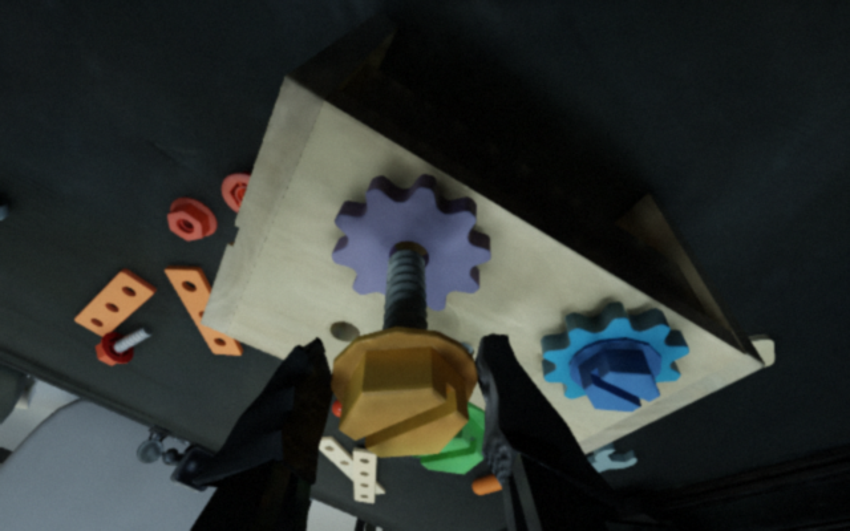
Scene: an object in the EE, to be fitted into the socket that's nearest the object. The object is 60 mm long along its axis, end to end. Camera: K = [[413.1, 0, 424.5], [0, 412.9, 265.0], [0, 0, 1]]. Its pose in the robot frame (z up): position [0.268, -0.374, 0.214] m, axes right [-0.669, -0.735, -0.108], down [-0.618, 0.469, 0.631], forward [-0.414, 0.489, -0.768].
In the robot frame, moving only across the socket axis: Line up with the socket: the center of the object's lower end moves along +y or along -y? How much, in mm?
1 mm +y

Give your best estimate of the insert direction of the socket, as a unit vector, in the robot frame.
[0.00, 0.00, -1.00]

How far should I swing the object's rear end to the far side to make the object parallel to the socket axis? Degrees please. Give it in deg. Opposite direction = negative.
+4

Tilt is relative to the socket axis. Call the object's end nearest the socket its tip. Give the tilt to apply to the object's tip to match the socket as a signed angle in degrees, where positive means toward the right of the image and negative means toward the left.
+7°

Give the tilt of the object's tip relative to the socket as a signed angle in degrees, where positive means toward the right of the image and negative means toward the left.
-7°
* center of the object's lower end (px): (407, 261)
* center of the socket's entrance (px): (409, 257)
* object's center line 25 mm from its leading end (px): (407, 314)
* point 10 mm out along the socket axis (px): (404, 276)
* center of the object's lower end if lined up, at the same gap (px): (407, 264)
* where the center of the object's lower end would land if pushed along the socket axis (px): (409, 253)
